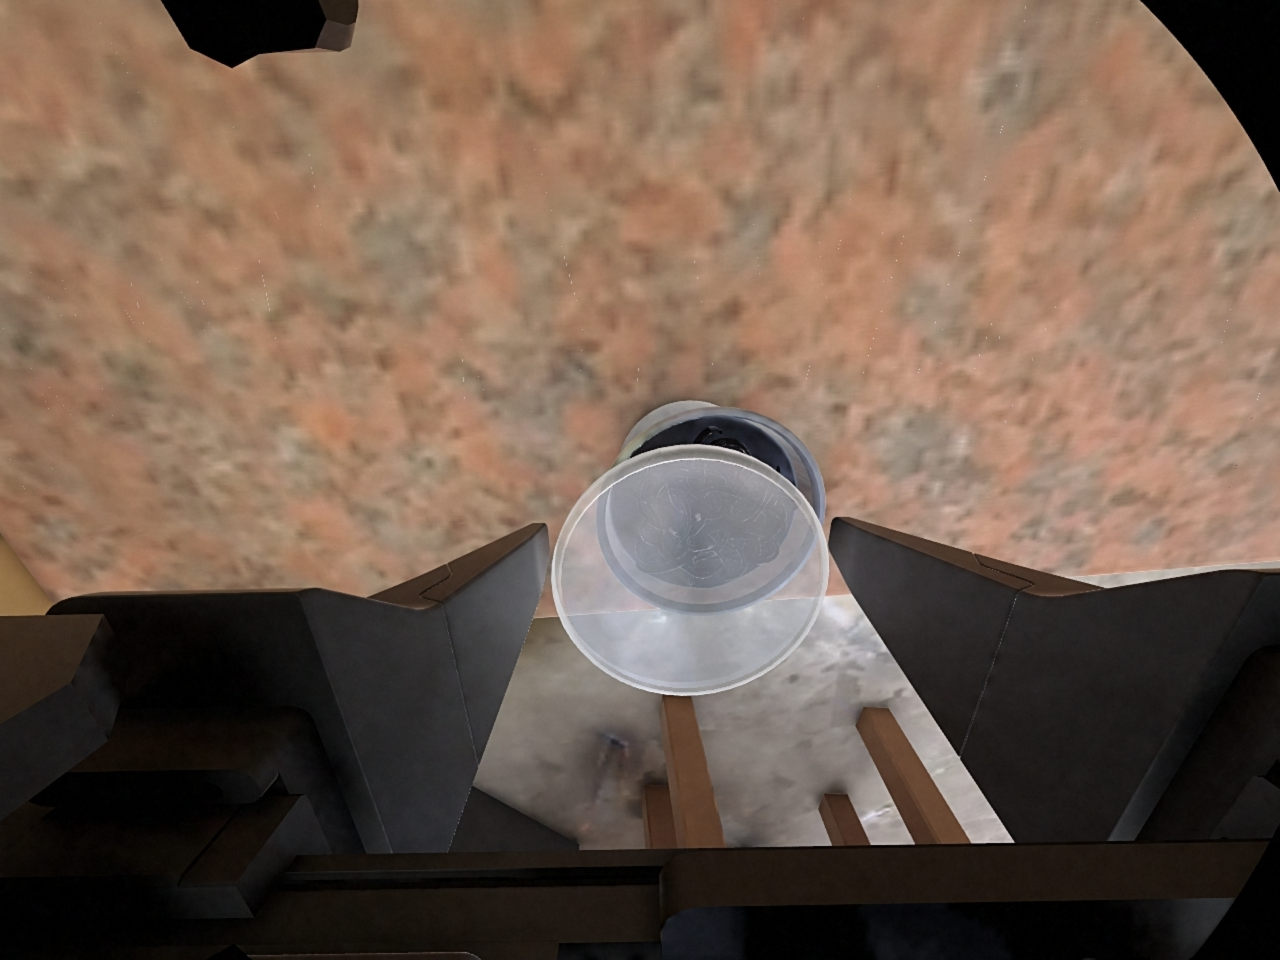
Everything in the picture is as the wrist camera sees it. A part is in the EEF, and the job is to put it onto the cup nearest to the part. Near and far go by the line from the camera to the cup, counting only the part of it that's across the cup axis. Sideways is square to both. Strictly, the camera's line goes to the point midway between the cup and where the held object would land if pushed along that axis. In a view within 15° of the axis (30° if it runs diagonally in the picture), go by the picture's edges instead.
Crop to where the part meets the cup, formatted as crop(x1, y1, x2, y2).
crop(490, 390, 940, 840)
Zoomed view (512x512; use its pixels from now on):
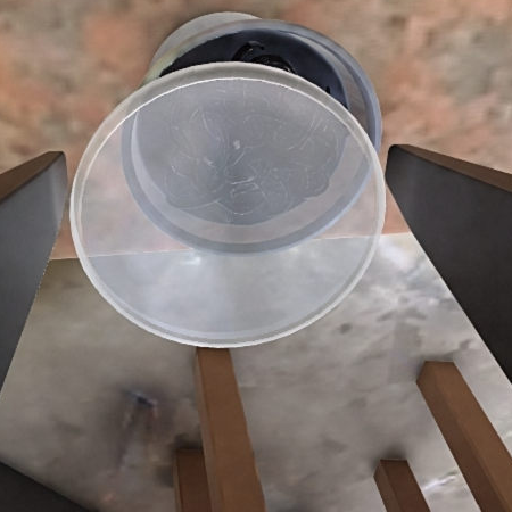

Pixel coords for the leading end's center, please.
(225, 210)

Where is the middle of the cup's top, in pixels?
(252, 152)

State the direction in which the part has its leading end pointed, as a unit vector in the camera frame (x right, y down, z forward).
[-0.01, -0.29, 0.96]

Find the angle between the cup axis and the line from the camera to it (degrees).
30

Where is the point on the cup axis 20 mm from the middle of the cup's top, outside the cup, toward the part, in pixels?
(268, 187)

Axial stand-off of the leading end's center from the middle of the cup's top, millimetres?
16.5 mm

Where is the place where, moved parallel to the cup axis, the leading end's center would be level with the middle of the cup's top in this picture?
(217, 179)

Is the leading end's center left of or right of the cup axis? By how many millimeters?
12.8 mm left

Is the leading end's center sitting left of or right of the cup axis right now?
left

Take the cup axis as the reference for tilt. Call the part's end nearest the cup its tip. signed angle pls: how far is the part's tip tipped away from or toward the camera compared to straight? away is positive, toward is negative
+4°

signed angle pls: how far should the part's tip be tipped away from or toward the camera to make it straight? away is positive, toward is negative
-4°

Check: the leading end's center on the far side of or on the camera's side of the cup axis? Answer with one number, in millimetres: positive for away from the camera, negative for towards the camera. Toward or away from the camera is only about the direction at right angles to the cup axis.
+5.0
